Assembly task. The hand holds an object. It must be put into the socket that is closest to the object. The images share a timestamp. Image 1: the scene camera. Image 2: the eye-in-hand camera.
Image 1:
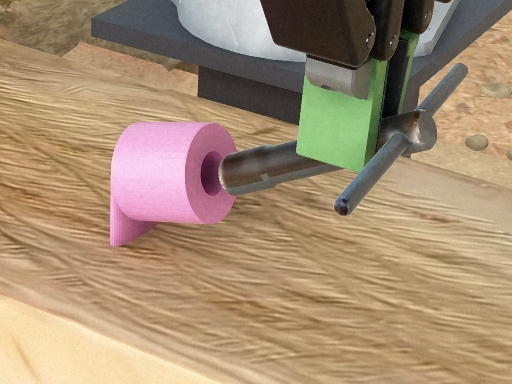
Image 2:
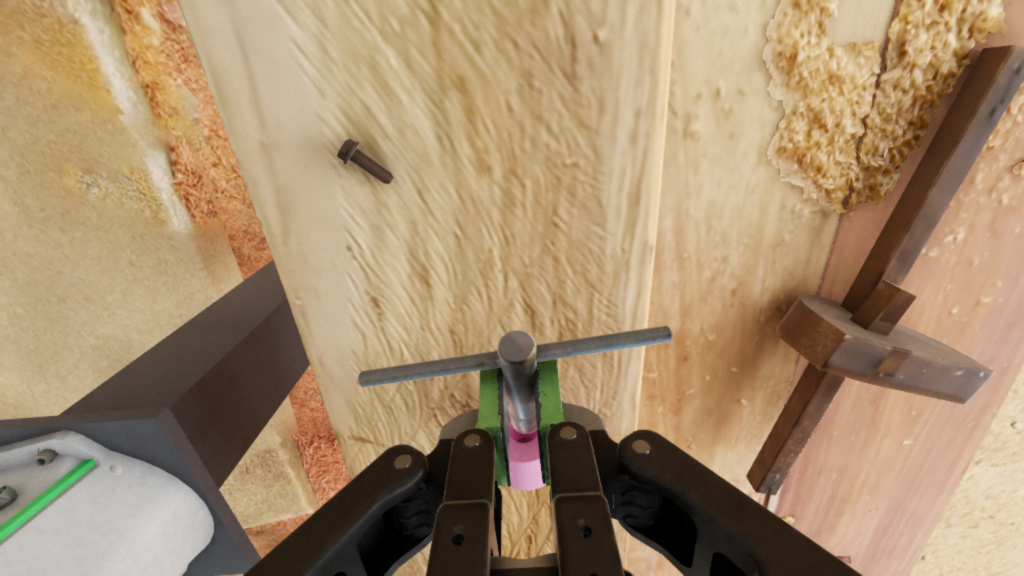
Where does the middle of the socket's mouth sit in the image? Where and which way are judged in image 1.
[213, 173]
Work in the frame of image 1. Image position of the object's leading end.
[230, 175]
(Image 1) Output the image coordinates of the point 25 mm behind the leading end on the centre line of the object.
[290, 161]
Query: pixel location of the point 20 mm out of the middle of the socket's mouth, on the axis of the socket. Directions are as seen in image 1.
[263, 174]
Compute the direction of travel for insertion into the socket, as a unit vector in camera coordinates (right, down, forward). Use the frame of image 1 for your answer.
[-0.85, -0.03, 0.52]
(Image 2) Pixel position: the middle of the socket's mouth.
[523, 428]
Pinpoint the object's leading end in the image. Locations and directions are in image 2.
[526, 419]
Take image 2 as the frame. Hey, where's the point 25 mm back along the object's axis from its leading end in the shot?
[523, 401]
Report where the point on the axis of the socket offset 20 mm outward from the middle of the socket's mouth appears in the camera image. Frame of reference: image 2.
[520, 405]
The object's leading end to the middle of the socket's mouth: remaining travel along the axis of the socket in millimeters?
8.3 mm
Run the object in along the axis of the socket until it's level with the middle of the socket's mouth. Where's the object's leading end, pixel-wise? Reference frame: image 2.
[527, 428]
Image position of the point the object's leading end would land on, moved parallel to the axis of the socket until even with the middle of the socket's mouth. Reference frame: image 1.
[210, 175]
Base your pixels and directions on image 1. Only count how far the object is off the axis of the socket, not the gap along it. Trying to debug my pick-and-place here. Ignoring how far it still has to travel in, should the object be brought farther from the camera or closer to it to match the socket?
Farther
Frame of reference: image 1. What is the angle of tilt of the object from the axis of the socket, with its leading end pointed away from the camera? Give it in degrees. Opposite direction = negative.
+5.5
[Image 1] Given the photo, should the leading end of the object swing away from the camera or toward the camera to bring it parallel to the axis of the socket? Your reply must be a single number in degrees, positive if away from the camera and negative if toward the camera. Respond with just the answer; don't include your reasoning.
-5.5
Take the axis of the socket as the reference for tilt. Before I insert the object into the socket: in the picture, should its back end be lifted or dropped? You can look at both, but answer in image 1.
Dropped
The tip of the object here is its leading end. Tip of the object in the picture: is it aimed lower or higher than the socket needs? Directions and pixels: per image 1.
lower
